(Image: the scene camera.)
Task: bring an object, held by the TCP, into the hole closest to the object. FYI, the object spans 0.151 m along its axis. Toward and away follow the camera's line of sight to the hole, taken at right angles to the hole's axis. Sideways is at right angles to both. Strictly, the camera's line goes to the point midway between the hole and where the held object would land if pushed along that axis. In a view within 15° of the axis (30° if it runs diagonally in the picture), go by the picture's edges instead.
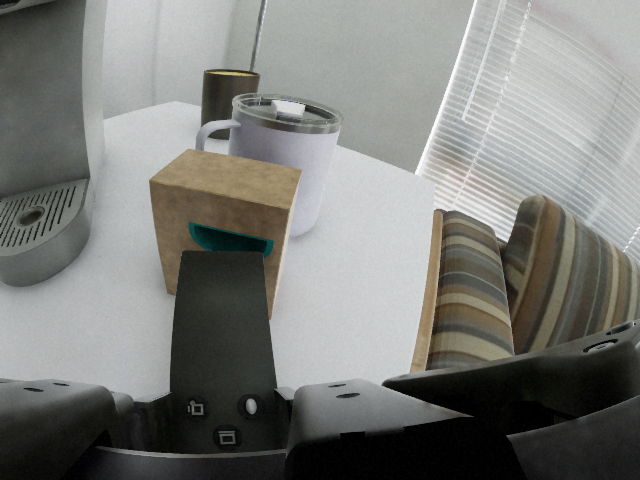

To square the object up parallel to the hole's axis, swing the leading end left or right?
Right
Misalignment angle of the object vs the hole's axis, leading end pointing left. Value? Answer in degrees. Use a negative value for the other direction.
18
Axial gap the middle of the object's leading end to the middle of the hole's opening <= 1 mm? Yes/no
No
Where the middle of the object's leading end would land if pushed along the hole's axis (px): (230, 243)
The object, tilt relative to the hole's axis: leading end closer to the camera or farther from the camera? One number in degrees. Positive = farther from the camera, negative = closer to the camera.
-3
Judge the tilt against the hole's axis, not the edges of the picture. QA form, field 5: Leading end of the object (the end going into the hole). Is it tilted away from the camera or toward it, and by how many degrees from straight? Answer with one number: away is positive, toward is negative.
-3°
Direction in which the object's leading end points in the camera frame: [-0.18, -0.73, 0.66]
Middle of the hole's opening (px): (229, 244)
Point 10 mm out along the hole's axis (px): (223, 256)
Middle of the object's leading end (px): (222, 259)
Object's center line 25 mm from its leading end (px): (221, 305)
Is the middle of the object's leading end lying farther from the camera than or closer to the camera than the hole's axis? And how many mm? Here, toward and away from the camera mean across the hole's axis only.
0.7 mm closer
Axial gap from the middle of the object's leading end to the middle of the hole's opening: 12.6 mm
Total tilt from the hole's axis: 18°
